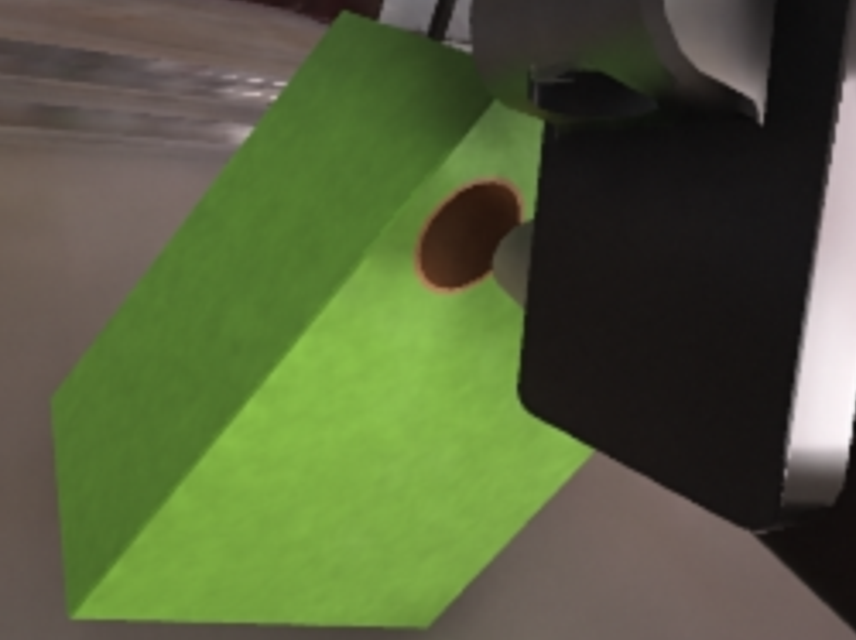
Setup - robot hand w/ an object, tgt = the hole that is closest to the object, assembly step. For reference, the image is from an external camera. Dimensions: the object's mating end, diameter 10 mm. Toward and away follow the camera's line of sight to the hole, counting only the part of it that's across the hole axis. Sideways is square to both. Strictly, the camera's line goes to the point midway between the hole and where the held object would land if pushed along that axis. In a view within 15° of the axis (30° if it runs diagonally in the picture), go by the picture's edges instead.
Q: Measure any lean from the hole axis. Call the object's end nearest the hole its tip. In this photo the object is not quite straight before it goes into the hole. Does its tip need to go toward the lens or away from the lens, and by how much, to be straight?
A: Toward the lens, 5°
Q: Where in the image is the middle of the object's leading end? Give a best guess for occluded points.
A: [527, 252]
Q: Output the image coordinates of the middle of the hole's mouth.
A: [471, 237]
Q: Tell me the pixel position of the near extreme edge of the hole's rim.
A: [436, 213]
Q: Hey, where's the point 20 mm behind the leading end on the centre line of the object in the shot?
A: [672, 376]
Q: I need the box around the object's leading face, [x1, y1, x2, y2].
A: [489, 214, 565, 287]
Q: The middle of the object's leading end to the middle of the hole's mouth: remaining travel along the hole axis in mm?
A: 6.8 mm
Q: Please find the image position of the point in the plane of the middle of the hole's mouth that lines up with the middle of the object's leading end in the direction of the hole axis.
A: [487, 225]
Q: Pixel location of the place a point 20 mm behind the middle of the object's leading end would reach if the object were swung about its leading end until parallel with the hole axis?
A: [694, 366]
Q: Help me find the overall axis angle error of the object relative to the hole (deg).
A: 7
